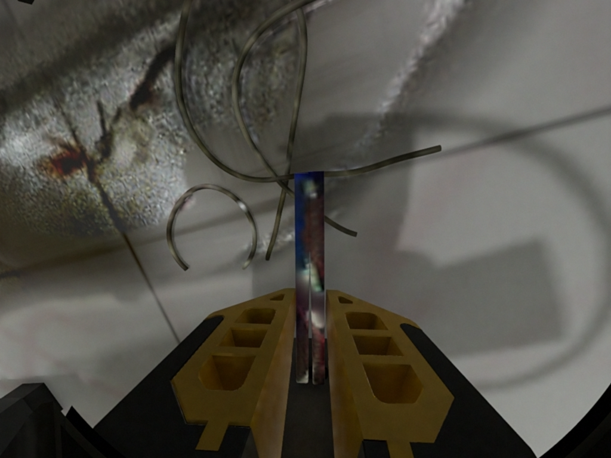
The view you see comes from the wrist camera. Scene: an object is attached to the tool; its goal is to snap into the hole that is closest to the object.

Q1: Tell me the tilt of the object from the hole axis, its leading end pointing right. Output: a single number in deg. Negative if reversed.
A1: -8
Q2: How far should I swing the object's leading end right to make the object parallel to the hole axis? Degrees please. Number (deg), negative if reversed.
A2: +8
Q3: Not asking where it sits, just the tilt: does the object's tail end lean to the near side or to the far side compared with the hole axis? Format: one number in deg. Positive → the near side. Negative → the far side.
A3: +3
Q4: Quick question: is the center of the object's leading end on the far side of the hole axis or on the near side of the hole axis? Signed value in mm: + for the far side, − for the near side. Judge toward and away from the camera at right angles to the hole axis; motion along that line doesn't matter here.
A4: -8.0
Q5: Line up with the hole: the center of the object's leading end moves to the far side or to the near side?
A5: far side
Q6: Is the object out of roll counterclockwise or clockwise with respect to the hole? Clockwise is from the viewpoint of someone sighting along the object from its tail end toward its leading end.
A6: counterclockwise
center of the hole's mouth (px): (311, 372)
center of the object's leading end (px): (310, 381)
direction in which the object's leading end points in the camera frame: [0.01, 0.95, 0.30]
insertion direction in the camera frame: [0.16, 0.95, 0.26]
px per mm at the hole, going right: 1.8
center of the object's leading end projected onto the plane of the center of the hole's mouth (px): (311, 386)
